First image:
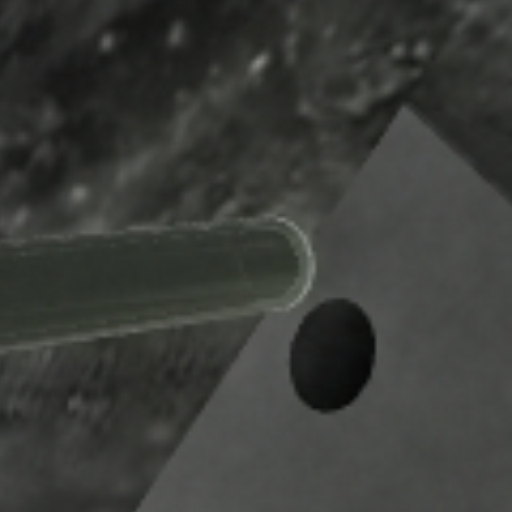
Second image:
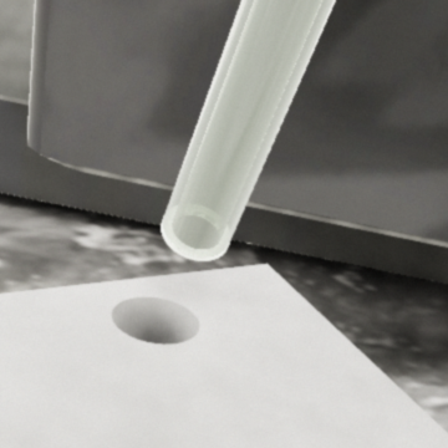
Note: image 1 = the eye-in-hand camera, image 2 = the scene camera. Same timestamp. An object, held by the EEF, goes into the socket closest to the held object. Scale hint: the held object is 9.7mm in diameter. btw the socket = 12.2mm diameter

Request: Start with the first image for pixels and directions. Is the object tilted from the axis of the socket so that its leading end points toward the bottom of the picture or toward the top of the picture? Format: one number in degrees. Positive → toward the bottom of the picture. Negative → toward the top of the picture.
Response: -12
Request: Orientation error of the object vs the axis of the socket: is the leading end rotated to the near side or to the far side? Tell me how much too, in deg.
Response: Far side, 17 degrees
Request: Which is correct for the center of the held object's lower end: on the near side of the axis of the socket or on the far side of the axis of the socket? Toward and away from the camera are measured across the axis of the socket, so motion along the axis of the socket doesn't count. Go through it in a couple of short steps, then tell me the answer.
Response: The first image: leading end at x=272, y=263, socket at x=331, y=355
The second image: leading end at x=195, y=234, socket at x=156, y=319
Let g be the gap along the axis, d the offset away from the first image's camera, and s the offset downward in the first image
s ≈ -7.6 mm
In the first image it looks 8.0 mm out along the axis: 0.7 g + 0.71 d + 0.02 s = 8.0
In the second image it looks 3.3 mm across the axis (right is positive): -0.84 d - 0.54 s = 3.3
Solving: g = 10.7 mm, d = 1.0 mm
Final answer: Far side
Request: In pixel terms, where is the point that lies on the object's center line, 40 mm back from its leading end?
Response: x=40, y=291
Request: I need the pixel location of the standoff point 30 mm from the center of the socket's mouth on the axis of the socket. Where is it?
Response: x=119, y=300
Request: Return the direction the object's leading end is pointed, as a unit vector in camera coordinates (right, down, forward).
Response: [0.66, -0.01, 0.75]
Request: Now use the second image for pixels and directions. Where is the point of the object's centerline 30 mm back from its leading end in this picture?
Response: x=261, y=67
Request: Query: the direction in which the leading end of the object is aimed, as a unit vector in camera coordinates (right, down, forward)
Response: [-0.33, 0.57, 0.75]
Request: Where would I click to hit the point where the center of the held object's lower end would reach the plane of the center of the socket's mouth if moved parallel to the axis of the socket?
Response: x=183, y=299
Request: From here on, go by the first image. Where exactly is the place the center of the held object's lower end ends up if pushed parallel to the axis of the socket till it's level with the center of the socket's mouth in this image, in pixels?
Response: x=343, y=284
